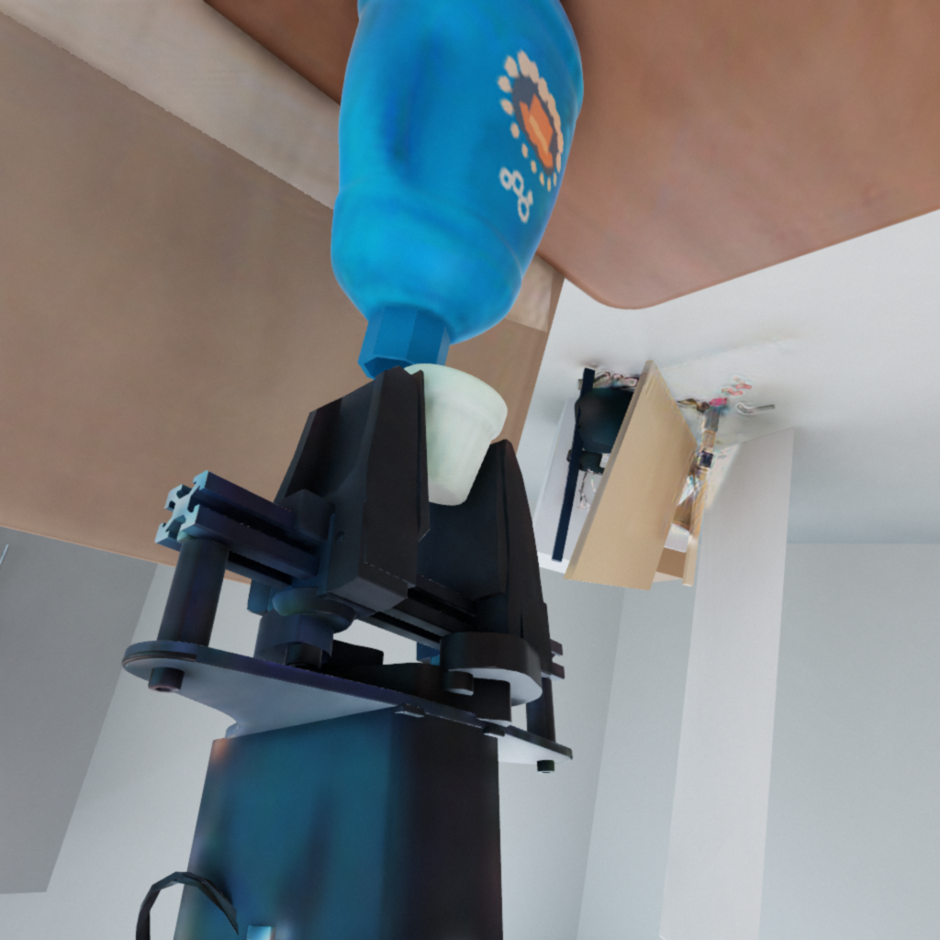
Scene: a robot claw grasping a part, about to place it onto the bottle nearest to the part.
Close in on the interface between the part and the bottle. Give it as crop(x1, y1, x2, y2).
crop(320, 220, 630, 530)
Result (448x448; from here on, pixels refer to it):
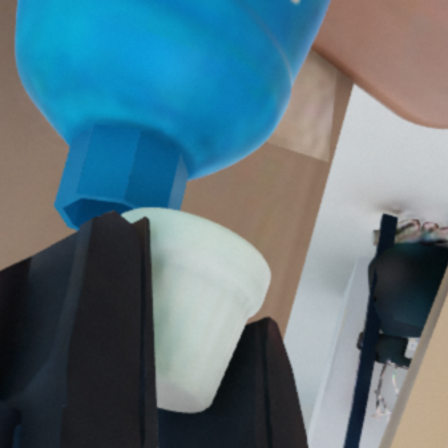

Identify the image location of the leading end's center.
(193, 249)

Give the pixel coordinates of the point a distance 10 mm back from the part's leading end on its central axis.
(173, 306)

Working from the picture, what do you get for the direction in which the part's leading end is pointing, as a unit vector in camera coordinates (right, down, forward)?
[0.31, -0.90, 0.30]

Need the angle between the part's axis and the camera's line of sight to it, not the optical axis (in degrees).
67 degrees

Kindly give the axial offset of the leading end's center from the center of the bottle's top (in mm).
5.7 mm

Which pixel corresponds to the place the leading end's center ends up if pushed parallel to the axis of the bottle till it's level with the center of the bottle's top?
(201, 216)

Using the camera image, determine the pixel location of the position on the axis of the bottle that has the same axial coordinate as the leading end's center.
(106, 254)

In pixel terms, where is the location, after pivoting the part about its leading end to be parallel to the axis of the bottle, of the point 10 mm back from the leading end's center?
(180, 308)

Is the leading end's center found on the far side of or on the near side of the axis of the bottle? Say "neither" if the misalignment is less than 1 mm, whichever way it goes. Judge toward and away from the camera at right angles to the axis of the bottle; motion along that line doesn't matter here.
Near side

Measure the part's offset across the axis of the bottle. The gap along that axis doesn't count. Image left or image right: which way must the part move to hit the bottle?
Image left
